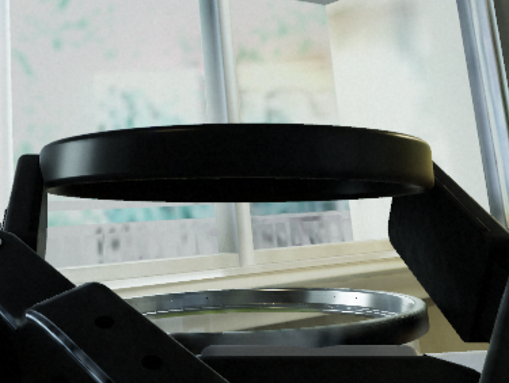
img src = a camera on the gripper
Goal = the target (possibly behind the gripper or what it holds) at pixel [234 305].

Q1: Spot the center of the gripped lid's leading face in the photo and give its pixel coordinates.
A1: (229, 193)

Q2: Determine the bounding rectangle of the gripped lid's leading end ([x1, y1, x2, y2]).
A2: [38, 177, 434, 203]

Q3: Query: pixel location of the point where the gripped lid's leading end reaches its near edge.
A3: (228, 177)

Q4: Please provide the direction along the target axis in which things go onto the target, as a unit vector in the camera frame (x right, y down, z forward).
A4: [0.05, 0.98, -0.21]

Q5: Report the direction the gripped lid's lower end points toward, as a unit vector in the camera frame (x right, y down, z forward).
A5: [-0.01, 0.97, -0.24]

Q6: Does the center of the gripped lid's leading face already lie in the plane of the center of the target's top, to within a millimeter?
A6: no

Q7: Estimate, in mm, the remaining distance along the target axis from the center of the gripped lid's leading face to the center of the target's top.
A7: 23 mm

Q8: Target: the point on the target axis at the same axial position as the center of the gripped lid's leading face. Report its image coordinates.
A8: (224, 194)

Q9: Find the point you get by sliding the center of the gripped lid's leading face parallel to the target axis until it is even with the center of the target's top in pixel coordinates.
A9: (238, 307)

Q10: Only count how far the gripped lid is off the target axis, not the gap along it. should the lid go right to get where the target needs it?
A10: no

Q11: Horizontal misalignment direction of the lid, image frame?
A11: right

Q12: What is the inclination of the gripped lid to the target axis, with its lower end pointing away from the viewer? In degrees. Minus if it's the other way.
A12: -2

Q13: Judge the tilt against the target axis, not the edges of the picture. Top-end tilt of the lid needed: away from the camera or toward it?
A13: The top end needs tilting 2° toward the camera.

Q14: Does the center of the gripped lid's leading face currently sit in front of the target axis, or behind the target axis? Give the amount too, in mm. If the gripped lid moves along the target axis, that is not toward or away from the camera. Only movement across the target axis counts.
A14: Unclear from this view: somewhere between 7 mm in front and 4 mm behind. I'd look again from closer, or from another side.
